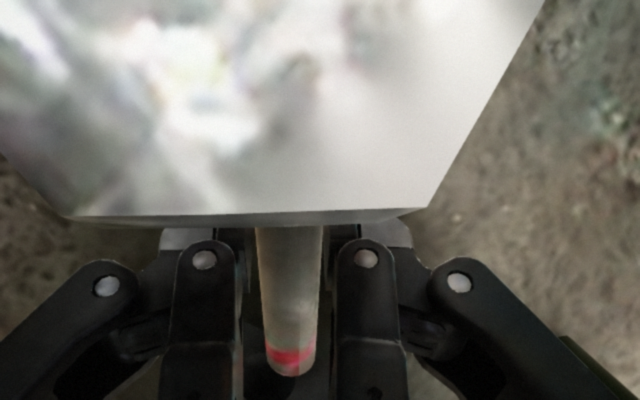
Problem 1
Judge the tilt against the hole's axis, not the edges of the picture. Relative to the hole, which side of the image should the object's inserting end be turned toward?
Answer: Left
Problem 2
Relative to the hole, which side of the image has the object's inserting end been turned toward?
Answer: Right
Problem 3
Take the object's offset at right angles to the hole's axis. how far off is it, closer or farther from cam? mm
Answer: farther, 10.7 mm
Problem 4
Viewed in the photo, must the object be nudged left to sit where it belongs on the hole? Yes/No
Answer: Yes
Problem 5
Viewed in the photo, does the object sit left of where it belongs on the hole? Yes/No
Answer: No
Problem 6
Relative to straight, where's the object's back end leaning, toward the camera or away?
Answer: It's leaning toward the camera.
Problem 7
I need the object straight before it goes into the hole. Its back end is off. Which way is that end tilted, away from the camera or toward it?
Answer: Toward the camera.
